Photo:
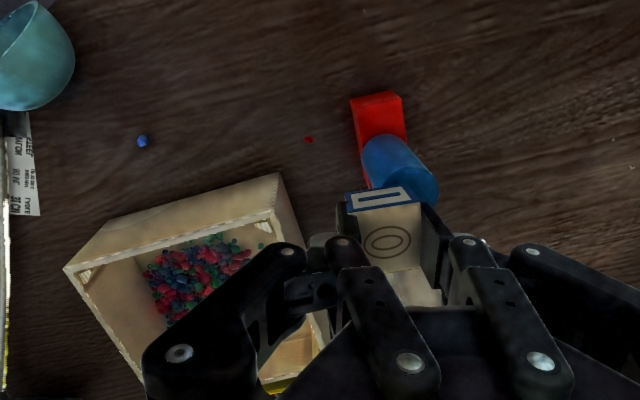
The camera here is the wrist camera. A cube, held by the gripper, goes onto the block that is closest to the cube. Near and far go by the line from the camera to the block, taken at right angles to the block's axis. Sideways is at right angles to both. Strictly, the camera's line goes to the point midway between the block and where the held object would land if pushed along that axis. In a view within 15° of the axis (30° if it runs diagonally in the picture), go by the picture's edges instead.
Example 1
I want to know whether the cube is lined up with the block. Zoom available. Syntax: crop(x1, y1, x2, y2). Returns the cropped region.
crop(290, 90, 500, 300)
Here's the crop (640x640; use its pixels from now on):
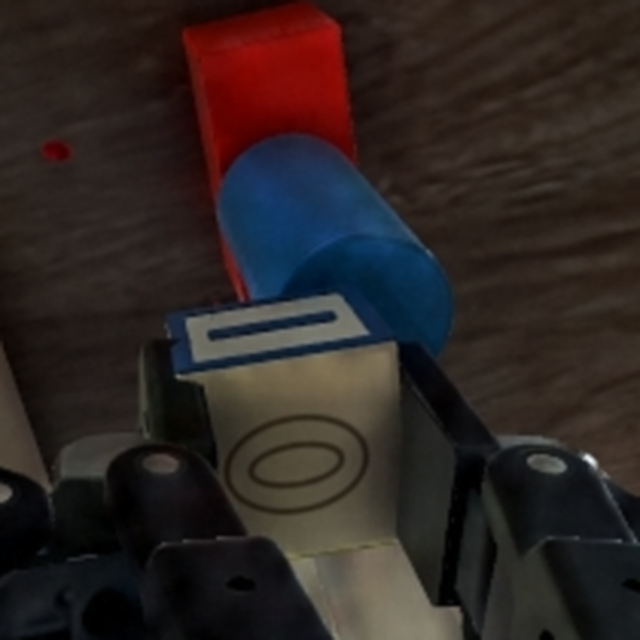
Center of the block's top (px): (363, 322)
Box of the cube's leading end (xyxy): [164, 283, 367, 490]
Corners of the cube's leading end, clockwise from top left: (164, 310), (353, 283), (367, 466), (187, 490)
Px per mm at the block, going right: 6.4
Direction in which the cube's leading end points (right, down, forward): [-0.02, -0.30, 0.95]
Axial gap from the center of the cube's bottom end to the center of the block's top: 4.4 mm
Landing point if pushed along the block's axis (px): (263, 377)
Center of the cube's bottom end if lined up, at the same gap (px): (371, 334)
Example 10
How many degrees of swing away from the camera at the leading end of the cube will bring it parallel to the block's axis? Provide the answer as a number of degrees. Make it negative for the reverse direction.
-7.4
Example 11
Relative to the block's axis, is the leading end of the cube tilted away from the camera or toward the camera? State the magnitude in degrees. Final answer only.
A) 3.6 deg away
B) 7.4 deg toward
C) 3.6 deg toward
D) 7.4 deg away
D
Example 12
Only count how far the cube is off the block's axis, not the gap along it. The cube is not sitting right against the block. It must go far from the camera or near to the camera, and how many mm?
Near to the camera, by 0.9 mm.
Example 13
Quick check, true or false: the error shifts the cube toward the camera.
False
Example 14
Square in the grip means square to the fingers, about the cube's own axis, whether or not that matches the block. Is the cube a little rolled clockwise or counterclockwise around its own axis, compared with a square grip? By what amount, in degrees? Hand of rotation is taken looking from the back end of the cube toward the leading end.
Counterclockwise, 8.7 deg
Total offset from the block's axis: 18.1 mm
